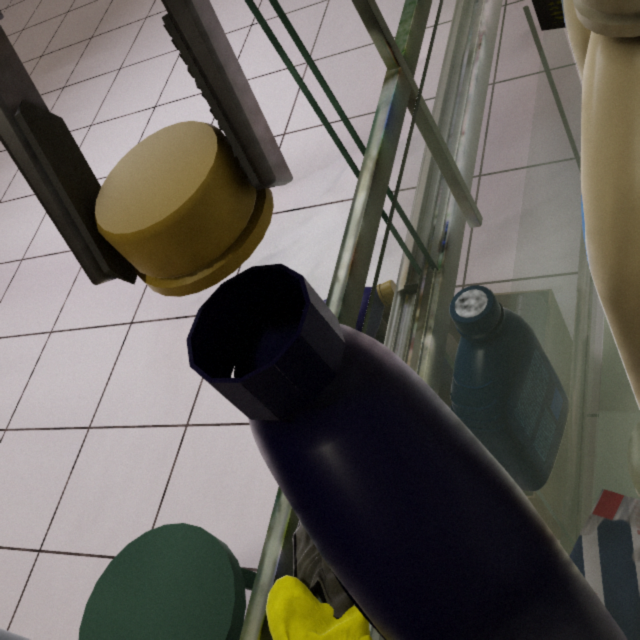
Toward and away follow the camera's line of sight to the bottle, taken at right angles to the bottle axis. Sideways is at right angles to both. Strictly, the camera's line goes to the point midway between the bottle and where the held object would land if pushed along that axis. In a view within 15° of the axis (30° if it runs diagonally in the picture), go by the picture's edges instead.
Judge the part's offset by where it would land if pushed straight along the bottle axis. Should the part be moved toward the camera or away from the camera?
toward the camera
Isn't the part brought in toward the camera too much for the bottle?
No
